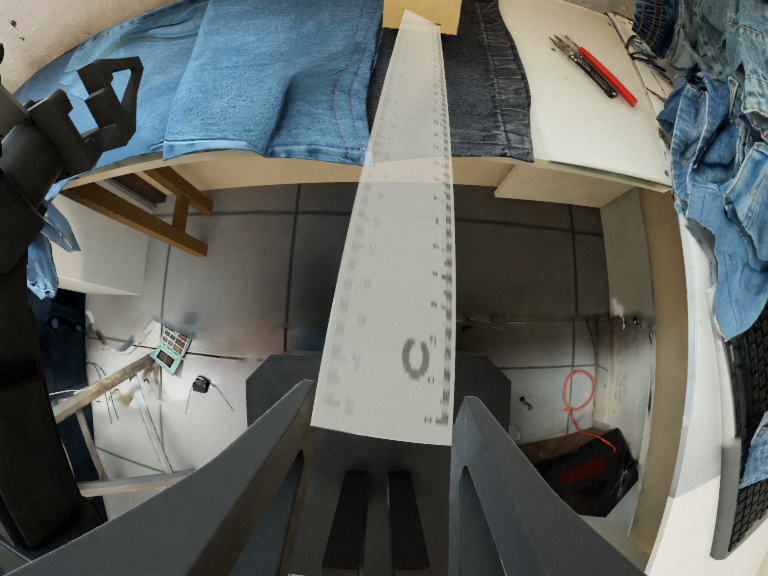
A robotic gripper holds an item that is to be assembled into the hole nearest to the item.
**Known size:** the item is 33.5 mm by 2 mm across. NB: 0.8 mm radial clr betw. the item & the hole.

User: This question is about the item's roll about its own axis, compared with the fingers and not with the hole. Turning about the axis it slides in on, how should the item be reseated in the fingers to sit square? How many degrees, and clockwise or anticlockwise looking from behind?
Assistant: 24 degrees anticlockwise
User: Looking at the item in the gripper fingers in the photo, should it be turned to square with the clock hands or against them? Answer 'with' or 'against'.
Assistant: against
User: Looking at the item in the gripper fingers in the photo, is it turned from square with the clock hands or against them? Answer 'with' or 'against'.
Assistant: with
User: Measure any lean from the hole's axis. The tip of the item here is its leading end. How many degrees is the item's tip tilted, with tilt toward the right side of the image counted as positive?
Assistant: 2°
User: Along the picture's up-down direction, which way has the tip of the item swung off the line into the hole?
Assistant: Upward
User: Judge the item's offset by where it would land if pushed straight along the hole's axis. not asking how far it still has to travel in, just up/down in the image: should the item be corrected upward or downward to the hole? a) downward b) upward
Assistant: a
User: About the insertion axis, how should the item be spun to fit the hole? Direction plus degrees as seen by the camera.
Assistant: CCW 23°
